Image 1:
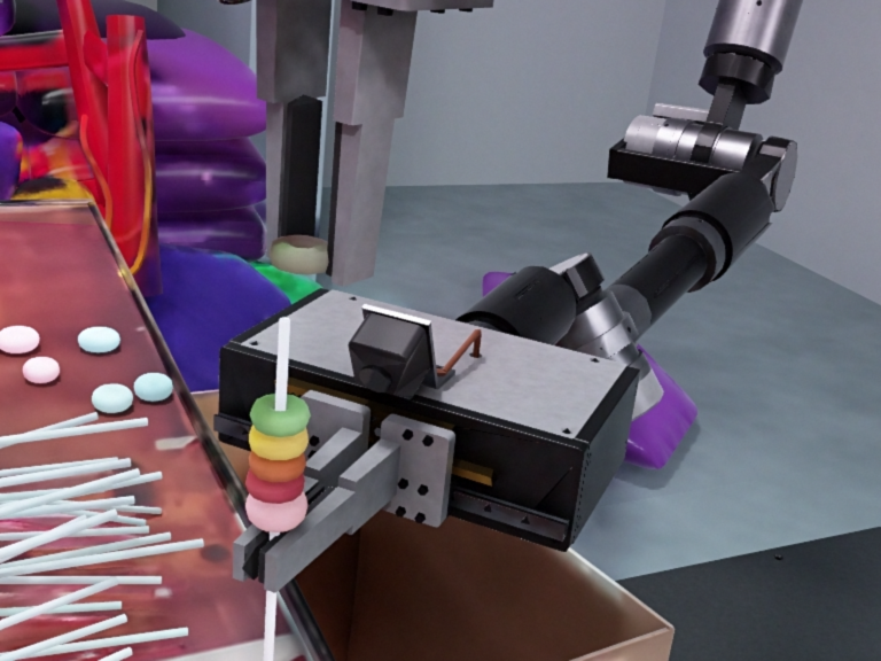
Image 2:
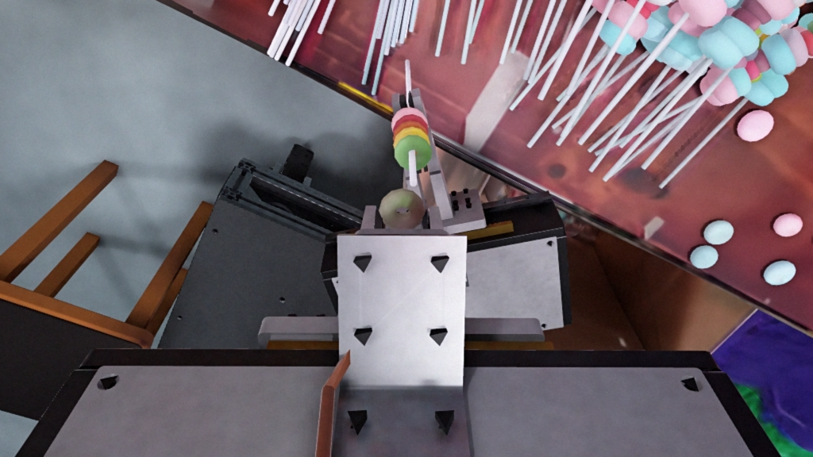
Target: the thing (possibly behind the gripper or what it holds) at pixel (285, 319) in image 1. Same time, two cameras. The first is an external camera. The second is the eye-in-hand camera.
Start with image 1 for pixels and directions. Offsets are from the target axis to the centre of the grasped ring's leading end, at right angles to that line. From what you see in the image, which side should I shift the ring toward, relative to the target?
The left

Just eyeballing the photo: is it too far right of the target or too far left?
It's too far right.

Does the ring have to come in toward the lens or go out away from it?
out
